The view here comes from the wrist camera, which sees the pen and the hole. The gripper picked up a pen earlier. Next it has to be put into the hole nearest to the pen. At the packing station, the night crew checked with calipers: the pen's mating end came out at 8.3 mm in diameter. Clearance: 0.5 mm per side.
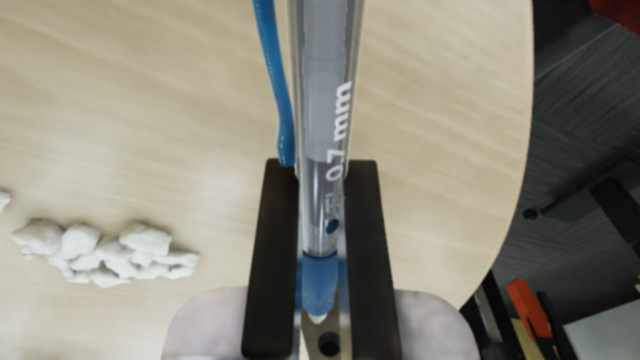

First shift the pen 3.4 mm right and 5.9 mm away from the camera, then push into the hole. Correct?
No. That move goes the wrong way. Tilt the pen's rear end 3 deg left, pivoting on its leading end. Shift the pen 3.4 mm right and 5.9 mm towards the camera. Then guide it straight in.
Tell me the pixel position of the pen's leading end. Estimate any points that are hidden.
(317, 319)
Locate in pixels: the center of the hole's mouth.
(329, 343)
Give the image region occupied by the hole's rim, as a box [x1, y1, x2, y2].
[317, 331, 341, 356]
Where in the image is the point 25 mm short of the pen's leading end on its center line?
(317, 292)
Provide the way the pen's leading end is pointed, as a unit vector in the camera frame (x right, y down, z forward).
[-0.01, 0.66, 0.75]
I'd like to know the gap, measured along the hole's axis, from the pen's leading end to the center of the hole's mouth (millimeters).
12.4
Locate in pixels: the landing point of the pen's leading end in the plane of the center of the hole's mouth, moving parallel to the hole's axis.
(319, 329)
